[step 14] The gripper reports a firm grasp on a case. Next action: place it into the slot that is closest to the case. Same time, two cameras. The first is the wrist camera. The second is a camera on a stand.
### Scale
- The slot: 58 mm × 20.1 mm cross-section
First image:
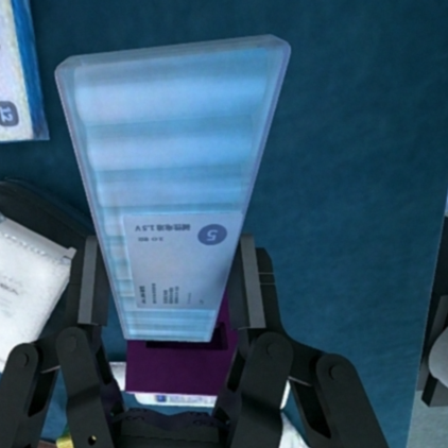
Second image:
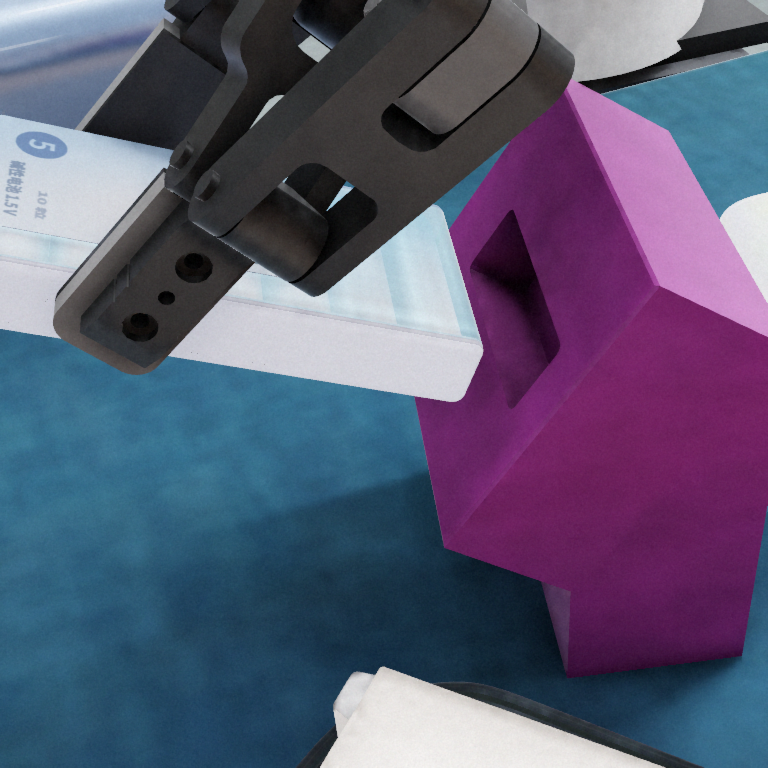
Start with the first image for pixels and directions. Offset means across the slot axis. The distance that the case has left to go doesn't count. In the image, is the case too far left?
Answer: Yes
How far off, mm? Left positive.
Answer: 14.0 mm
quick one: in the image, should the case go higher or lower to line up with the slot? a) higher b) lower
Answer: a
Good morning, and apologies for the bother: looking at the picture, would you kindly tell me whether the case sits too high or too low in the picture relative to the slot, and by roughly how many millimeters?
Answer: Too low, by 1.5 mm
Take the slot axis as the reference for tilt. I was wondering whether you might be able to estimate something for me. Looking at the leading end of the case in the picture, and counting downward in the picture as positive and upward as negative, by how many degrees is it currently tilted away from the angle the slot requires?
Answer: +13°
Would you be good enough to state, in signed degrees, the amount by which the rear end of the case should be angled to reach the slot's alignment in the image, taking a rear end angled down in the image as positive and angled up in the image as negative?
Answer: +13°
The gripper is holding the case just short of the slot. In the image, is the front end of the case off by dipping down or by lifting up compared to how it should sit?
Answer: down
